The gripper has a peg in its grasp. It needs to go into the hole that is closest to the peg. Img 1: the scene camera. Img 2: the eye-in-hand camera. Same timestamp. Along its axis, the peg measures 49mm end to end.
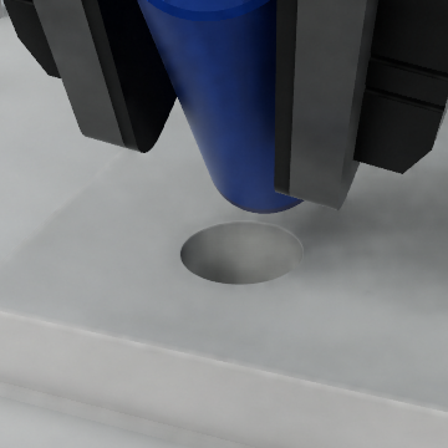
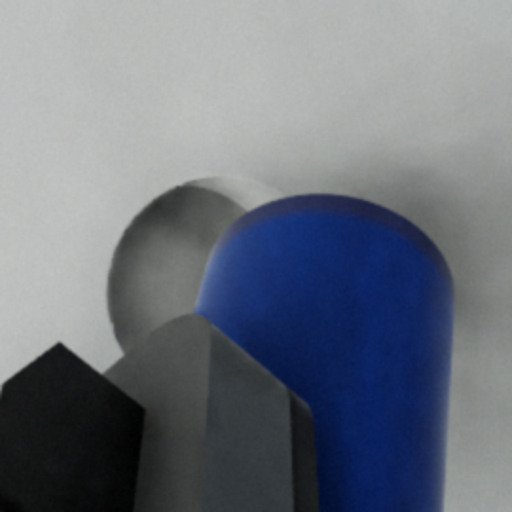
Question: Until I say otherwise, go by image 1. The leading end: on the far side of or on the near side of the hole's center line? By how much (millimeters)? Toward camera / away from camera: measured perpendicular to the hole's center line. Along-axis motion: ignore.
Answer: 2 mm to the far side
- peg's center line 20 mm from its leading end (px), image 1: x=253, y=83
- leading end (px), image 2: x=328, y=290
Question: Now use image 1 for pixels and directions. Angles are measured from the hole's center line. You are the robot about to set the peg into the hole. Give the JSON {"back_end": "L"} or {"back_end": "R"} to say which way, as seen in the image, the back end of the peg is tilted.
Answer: {"back_end": "L"}
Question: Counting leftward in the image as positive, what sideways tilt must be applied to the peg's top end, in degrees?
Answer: -6°
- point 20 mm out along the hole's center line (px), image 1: x=241, y=106
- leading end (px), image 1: x=269, y=153
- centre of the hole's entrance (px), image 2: x=221, y=292
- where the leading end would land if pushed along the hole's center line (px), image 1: x=266, y=243
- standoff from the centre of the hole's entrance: 13 mm
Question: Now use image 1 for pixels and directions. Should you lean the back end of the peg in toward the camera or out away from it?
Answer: away
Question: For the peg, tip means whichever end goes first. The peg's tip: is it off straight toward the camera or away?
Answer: Away, by 44°.
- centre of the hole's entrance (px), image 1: x=241, y=250
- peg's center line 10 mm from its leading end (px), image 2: x=310, y=399
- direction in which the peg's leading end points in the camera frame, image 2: [0.17, -0.69, 0.71]
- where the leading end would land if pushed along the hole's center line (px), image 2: x=273, y=283
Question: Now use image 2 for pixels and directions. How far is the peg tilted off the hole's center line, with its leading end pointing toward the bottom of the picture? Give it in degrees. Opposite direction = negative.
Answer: -41
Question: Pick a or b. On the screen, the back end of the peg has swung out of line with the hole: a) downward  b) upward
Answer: a
